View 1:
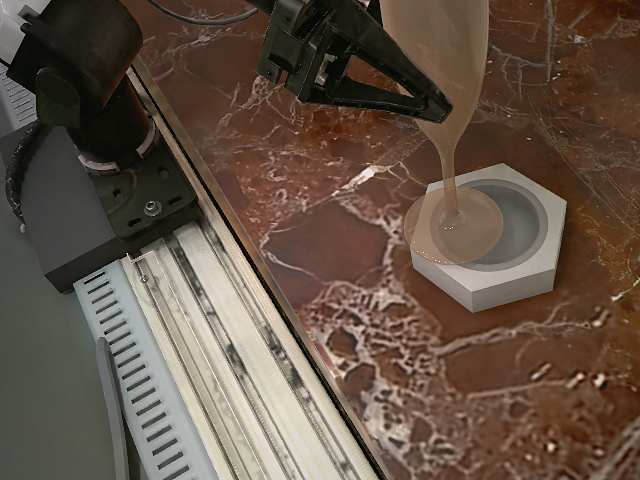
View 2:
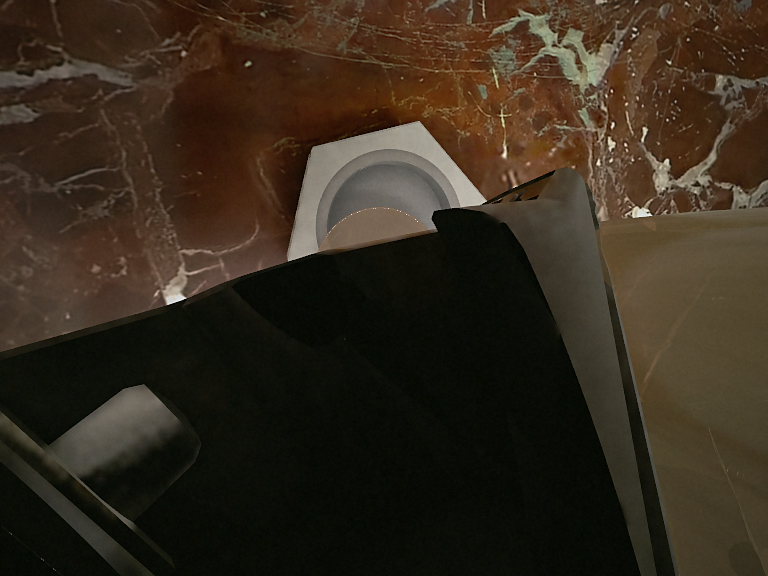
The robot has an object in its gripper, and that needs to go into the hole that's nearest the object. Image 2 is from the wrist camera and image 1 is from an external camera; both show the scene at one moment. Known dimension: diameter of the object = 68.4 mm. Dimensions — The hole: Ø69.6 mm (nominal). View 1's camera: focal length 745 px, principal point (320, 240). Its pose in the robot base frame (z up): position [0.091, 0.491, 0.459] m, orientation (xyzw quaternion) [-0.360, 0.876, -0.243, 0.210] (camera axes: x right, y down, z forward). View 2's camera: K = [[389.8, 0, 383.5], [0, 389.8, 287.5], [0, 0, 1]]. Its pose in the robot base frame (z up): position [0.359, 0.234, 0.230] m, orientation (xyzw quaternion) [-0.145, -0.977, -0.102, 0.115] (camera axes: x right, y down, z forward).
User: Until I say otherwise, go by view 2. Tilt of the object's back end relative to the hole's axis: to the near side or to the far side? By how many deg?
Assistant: Near side, 1 deg
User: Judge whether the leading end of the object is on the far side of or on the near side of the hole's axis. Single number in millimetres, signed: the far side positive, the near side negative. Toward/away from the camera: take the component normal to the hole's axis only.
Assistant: -1
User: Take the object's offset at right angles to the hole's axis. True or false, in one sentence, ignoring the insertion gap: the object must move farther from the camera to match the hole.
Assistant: True, it must move farther from the camera.
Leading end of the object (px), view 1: (453, 225)
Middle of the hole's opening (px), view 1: (488, 223)
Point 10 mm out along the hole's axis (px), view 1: (487, 214)
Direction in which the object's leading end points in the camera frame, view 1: [0.19, 0.60, 0.78]
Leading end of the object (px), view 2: (380, 273)
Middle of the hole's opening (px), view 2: (392, 228)
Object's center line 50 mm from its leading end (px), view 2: (408, 289)
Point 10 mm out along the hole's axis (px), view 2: (398, 229)
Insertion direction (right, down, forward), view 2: [-0.25, -0.17, 0.95]
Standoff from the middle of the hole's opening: 6 mm
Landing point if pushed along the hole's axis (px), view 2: (377, 272)
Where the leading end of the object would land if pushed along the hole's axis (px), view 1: (453, 230)
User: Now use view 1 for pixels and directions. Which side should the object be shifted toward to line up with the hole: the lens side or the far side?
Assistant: the far side
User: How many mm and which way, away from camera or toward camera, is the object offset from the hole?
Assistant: 4 mm toward the camera.
